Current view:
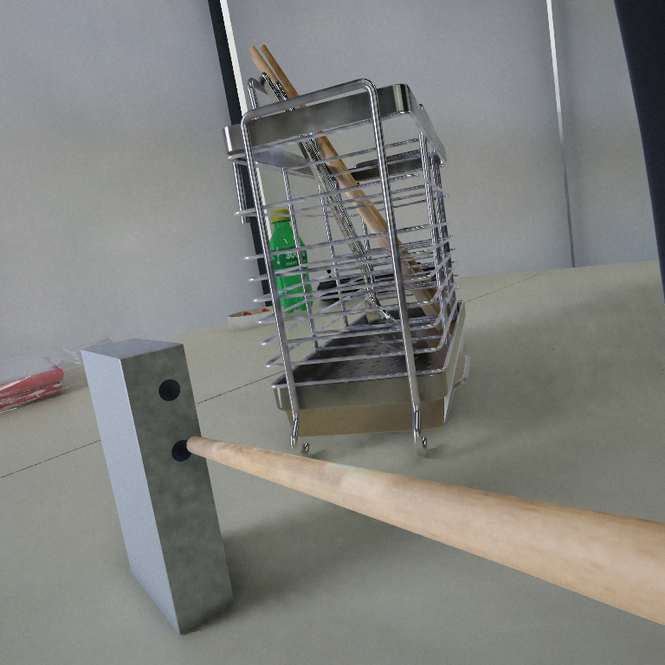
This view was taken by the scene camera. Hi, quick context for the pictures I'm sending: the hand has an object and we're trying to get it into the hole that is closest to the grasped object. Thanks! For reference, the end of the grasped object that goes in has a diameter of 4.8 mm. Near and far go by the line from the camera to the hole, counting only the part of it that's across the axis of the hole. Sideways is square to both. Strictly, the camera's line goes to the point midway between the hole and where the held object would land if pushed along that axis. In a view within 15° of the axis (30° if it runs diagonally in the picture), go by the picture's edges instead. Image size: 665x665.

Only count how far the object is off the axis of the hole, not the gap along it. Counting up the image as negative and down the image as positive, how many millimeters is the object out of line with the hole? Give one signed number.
-3 mm

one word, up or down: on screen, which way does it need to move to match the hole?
down

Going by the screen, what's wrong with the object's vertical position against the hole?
It's high

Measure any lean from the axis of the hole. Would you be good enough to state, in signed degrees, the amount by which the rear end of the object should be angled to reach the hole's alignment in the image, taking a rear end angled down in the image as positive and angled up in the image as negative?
+4°

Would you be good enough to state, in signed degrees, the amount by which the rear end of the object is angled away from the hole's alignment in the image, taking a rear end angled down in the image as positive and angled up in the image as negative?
-4°

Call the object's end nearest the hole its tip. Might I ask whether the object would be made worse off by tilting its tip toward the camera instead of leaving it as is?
No

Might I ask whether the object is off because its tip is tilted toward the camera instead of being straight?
No
